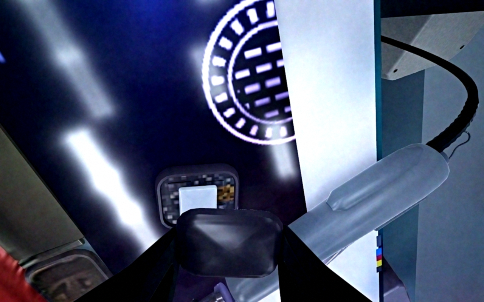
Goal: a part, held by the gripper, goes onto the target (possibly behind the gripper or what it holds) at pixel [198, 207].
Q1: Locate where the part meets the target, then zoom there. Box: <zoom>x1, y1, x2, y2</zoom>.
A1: <zoom>120, 82, 340, 302</zoom>
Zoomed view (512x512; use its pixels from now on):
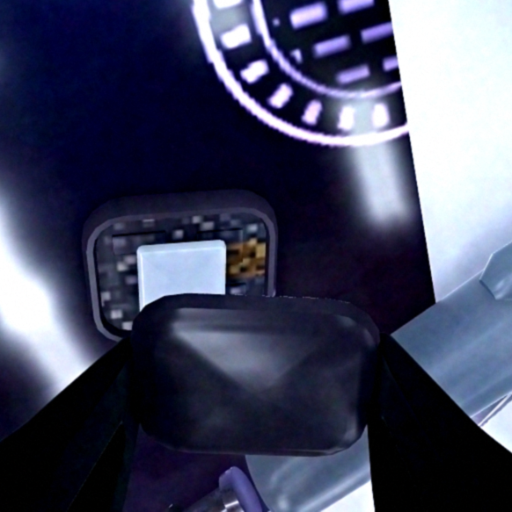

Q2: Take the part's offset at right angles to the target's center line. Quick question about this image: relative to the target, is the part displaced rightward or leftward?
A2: It's displaced rightward.

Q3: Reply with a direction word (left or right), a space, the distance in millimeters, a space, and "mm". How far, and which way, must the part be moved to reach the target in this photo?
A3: left 11.0 mm

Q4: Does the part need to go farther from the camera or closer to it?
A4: Farther from the camera, by 5.8 mm.

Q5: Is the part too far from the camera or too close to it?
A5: Too close to the camera, by 5.8 mm.

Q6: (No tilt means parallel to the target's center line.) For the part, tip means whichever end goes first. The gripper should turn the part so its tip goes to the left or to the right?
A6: So the tip goes to the left.

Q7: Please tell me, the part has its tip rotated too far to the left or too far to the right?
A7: Too far to the right.

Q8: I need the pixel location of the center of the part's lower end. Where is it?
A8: (254,373)

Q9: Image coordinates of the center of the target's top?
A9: (183,292)

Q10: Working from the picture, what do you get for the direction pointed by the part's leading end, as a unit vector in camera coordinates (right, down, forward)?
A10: [0.00, -0.43, 0.90]

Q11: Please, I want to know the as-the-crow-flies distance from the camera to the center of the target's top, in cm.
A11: 14.3 cm

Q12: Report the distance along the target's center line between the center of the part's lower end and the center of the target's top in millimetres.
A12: 35.4 mm

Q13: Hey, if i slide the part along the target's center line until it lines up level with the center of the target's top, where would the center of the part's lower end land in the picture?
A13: (226,262)

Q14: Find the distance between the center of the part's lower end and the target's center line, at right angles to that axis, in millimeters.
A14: 12.4
